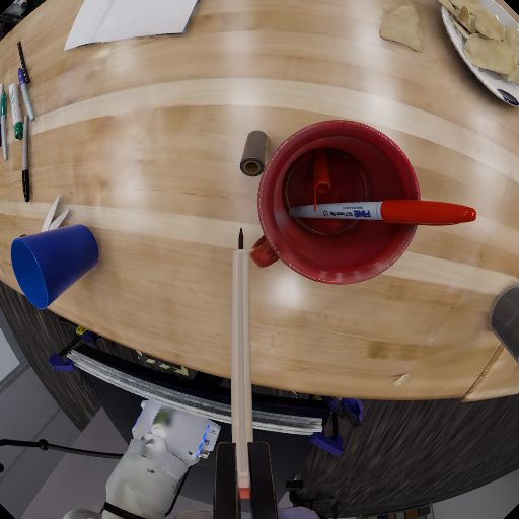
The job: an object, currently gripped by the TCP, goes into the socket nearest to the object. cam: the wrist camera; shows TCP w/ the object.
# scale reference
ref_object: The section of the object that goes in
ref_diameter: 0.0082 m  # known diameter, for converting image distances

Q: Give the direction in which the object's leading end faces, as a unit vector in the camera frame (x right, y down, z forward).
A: [-0.03, -0.86, 0.51]
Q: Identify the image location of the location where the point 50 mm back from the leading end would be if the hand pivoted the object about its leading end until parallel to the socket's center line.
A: (226, 320)
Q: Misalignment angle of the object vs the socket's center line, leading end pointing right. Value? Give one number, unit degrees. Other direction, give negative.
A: -7
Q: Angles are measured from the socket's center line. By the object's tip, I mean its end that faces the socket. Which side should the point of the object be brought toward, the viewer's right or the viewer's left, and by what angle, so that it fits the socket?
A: The viewer's right, 7°
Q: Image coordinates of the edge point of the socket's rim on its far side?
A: (250, 172)
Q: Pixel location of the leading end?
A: (241, 228)
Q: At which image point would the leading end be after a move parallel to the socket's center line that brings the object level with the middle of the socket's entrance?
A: (251, 169)
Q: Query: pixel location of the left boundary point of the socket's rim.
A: (245, 166)
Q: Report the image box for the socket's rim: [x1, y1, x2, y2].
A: [245, 162, 258, 172]
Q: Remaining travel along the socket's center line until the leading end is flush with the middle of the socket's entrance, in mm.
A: 50 mm
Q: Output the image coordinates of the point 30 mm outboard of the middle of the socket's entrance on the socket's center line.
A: (246, 198)
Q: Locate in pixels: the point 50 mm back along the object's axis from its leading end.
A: (240, 321)
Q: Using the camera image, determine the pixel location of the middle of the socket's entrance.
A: (251, 167)
